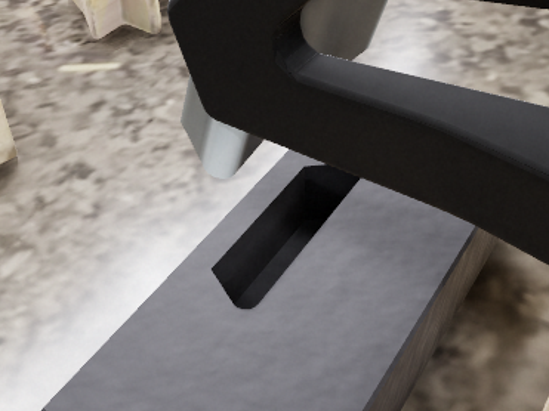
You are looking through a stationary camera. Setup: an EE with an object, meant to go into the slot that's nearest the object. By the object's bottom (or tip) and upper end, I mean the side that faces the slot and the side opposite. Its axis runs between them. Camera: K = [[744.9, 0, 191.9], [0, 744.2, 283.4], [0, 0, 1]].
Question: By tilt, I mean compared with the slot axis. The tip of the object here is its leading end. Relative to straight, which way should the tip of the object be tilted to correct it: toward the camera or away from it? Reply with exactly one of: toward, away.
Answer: toward
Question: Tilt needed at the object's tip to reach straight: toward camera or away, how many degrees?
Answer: Toward, 7°
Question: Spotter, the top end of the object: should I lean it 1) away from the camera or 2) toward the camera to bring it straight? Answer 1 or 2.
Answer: 1
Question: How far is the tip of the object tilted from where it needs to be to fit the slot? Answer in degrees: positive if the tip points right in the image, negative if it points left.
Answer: -17°
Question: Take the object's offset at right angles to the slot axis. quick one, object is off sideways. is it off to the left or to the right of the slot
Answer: to the left
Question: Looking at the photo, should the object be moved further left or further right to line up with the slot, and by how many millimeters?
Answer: Further right, 1.1 mm
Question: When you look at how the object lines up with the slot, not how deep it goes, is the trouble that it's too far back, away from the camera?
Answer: No
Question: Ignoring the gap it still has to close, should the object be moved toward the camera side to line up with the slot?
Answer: No
